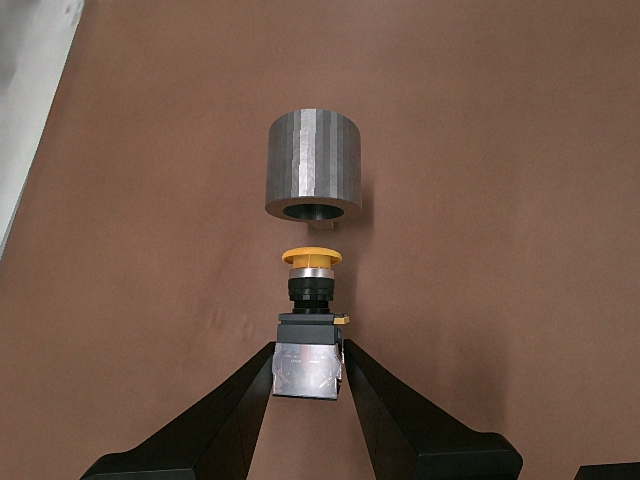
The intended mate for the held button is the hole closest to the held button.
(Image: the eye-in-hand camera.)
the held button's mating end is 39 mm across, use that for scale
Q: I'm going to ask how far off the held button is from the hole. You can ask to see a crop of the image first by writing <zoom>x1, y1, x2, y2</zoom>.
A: <zoom>150, 130, 470, 450</zoom>
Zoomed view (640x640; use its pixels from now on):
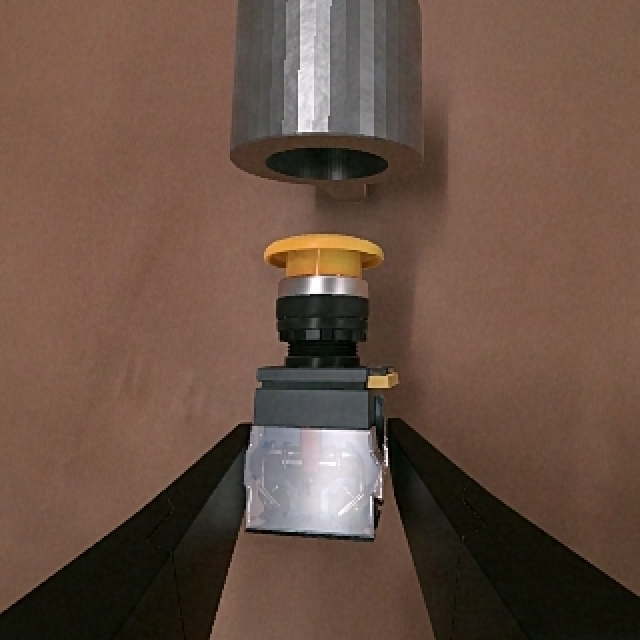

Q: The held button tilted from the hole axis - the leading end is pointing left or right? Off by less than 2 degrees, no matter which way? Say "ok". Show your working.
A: Leading end at [324, 243]
50 mm back along its center line: [322, 406]
If it were straight, that would be at [321, 400]
The difference has a component of 1.3 px right
At about 3.24 px/mm, that's 1.3 / 3.24 = 0.4 mm
Its tail end leans asin(0.4 / 50) = 0° that way
=> ok

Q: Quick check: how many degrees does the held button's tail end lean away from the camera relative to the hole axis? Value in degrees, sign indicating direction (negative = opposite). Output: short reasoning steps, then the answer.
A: If it were straight, the held button would be seen about 86° from end-on
It's seen about 75° from end-on
Its tail end leans 86 - 75 = 11° towards the camera, so its leading end points away from the camera
=> -11
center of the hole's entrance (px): [326, 165]
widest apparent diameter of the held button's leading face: 99 px
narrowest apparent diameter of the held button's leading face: 25 px
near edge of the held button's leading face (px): [324, 229]
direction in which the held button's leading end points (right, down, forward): [0.00, -0.95, 0.31]
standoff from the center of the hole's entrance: 26.8 mm
